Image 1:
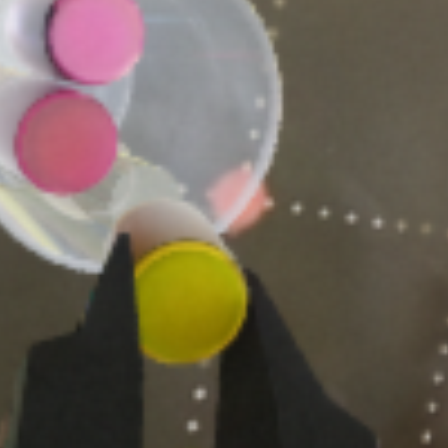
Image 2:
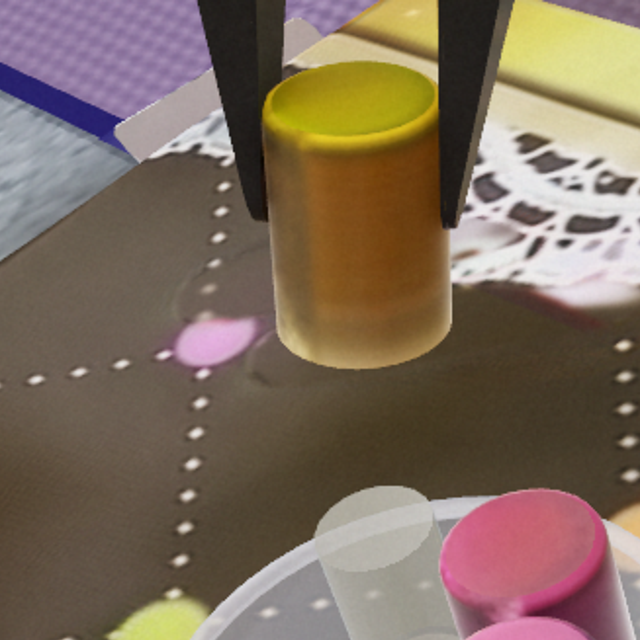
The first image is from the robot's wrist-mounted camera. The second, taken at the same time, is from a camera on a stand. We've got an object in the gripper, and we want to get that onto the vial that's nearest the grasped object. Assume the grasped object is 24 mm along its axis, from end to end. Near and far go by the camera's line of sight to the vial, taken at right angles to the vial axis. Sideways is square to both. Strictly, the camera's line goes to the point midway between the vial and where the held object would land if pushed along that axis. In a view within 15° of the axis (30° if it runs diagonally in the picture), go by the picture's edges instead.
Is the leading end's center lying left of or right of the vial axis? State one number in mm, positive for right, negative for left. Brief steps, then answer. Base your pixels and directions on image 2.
Leading end at (364, 321), vial at (373, 527)
Gap along the axis ≈ 22.1 mm
Pushed straight on, it lands at (420, 488)
Its miss has a component of 57.6 px right
Scale that way ≈ 9.86 px/mm
Offset = 57.6 / 9.86 = 5.8 mm
Answer: 5.8
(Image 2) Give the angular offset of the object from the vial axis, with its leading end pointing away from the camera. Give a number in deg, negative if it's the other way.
-3
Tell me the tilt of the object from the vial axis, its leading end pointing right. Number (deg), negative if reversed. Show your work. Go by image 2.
Leading end at (364, 321)
20 mm back along its center line: (354, 134)
If it were straight, that would be at (306, 151)
The difference has a component of 50.7 px right
At about 11.06 px/mm, that's 50.7 / 11.06 = 4.6 mm
Its tail end leans asin(4.6 / 20) = 13° that way, so its leading end points left
Answer: -13
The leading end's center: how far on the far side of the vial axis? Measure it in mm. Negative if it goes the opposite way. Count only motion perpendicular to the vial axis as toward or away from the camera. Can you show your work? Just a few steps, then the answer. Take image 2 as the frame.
Image 2: leading end at (364, 321), vial at (373, 527)
Image 1: leading end at (161, 255), vial at (146, 203)
Let g be the gap along the axis, d the offset away from image 2's camera, and s the offset to the right in image 2
s ≈ 5.8 mm
In image 2 it looks 19.0 mm out along the axis: 0.76 g + 0.65 d - 0.01 s = 19.0
In image 1 it looks 5.7 mm across the axis (down is positive): 0.87 d + 0.49 s = 5.7
Solving: g = 22.3 mm, d = 3.3 mm
Answer: 3.3
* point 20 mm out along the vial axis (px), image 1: (192, 226)
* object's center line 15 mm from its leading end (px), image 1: (176, 285)
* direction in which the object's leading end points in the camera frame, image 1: [-0.25, -0.14, 0.96]
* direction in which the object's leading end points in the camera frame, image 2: [0.07, 0.79, 0.61]
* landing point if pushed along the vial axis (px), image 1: (112, 227)
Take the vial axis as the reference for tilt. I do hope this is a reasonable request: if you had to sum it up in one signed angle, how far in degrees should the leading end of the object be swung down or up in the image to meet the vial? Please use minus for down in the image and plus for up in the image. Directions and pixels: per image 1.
-9°
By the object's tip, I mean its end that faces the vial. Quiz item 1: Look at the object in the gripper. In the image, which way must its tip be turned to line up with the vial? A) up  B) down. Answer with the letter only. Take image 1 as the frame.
B
